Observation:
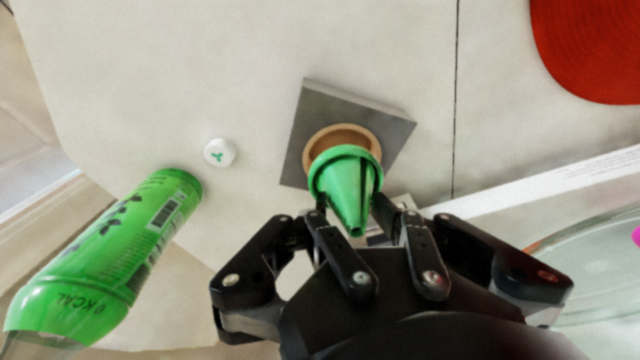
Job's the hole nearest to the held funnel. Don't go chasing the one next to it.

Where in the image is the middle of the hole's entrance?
[341, 161]

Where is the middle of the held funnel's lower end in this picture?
[344, 177]

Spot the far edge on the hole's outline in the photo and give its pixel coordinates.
[346, 187]

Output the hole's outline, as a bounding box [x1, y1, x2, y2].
[307, 128, 376, 187]

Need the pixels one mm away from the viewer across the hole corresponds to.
0.8

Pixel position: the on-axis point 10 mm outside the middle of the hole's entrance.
[342, 166]

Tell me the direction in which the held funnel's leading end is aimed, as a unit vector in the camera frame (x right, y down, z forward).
[-0.02, -0.55, 0.84]

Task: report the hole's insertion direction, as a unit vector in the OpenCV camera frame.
[-0.02, -0.61, 0.80]

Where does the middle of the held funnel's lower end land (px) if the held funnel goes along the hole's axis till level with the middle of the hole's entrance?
[342, 166]

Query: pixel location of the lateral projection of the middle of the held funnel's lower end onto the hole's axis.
[343, 172]

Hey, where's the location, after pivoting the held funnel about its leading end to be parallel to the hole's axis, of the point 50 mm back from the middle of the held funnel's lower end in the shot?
[351, 216]

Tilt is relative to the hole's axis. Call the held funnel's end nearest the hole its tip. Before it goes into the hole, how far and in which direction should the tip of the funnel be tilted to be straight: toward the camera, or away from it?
4° toward the camera

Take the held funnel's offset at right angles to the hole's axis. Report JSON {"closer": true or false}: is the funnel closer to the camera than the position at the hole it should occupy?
{"closer": false}
